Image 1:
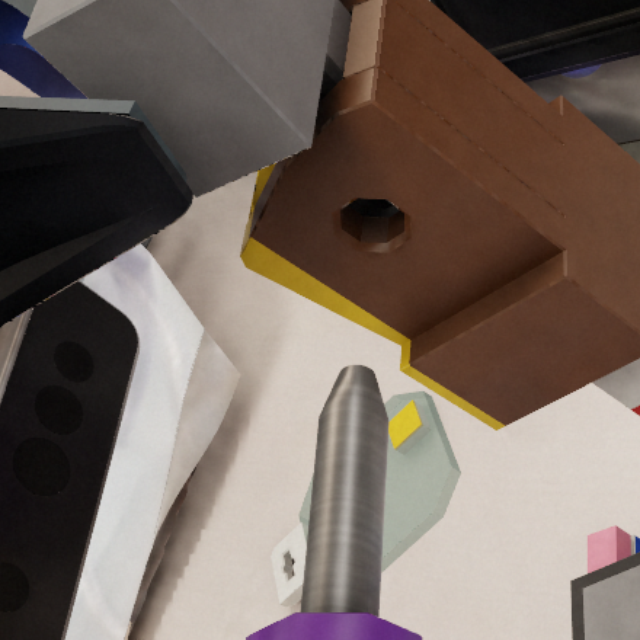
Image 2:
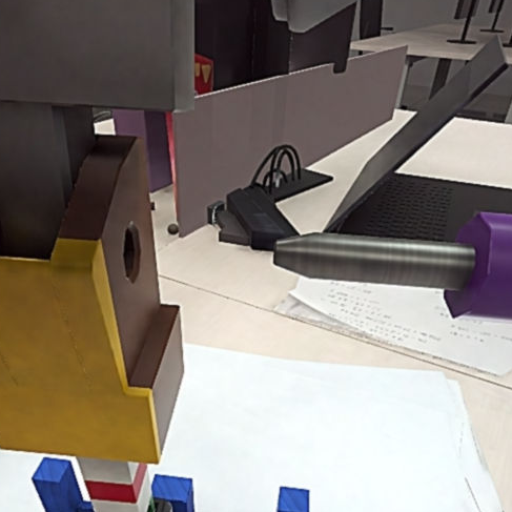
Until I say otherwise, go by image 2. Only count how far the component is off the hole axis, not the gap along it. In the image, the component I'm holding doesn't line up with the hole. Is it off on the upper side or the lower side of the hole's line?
upper
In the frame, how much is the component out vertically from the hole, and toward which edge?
1.7 mm, toward the top edge
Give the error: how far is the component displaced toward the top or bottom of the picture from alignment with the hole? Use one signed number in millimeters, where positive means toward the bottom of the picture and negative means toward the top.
-1.7 mm
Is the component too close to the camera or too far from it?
Too far
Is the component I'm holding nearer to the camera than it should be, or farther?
It's farther than it should be.
